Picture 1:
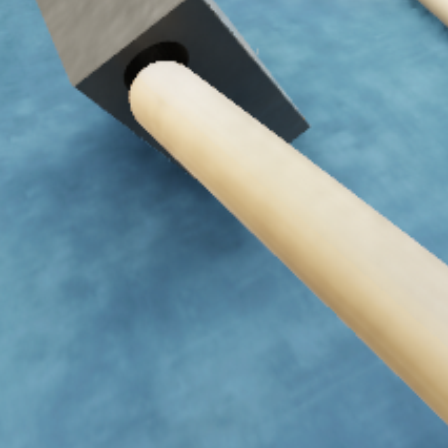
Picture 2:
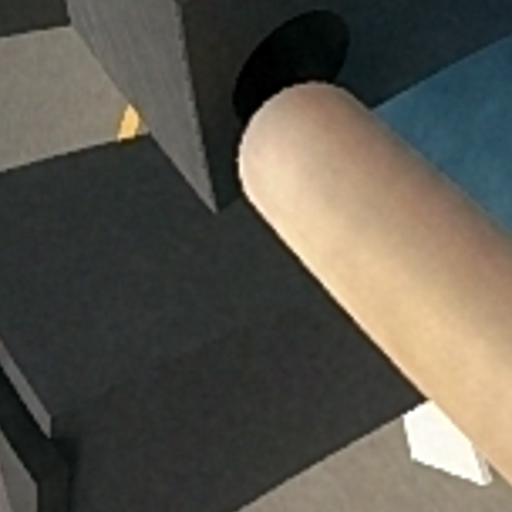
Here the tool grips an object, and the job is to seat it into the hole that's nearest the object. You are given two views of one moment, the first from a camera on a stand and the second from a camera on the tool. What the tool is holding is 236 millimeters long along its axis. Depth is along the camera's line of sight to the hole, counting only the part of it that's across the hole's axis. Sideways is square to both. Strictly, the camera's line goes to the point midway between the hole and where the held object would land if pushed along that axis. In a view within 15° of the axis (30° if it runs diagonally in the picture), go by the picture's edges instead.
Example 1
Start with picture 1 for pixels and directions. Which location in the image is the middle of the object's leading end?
[150, 84]
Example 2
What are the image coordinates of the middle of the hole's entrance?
[156, 68]
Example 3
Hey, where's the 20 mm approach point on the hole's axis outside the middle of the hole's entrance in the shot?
[197, 139]
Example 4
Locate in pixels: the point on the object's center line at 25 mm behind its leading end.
[226, 153]
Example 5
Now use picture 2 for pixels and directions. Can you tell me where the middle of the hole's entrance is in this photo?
[292, 71]
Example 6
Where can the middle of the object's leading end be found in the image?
[285, 132]
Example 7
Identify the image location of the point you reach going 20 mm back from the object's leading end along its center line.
[367, 217]
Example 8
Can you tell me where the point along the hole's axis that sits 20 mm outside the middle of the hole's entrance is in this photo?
[388, 173]
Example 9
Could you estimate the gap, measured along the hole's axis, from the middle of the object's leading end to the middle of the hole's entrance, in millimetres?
5.9
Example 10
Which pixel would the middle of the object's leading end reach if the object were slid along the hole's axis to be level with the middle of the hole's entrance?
[260, 103]
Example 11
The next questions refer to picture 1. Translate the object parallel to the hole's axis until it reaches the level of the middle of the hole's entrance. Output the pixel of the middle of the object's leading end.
[139, 65]
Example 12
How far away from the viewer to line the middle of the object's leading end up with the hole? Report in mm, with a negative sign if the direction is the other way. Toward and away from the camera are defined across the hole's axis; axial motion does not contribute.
+3.9
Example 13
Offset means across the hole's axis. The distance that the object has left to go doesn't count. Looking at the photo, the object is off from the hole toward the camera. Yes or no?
Yes
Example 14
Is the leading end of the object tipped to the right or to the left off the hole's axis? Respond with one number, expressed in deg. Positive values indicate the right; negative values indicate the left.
-14
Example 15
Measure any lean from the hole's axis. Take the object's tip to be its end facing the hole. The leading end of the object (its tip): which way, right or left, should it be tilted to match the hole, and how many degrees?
Right, 14°
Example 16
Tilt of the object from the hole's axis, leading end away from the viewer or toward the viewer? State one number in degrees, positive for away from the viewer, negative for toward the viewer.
+8
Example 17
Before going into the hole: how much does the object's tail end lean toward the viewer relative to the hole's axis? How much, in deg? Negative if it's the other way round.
+8
